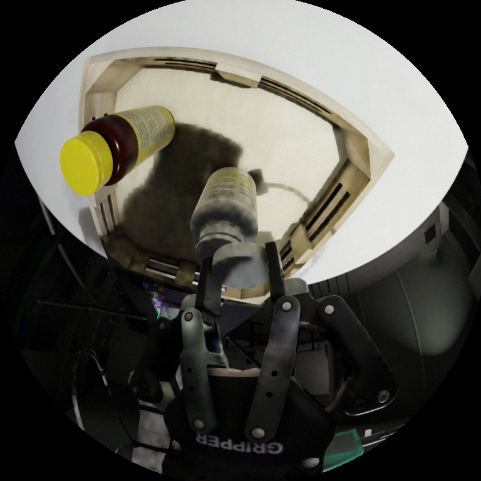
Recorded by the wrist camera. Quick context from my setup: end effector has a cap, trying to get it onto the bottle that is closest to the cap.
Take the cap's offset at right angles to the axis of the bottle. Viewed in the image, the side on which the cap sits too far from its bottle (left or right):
Right
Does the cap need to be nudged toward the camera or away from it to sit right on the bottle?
Away from it
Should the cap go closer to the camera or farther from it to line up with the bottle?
Farther
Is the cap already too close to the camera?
Yes
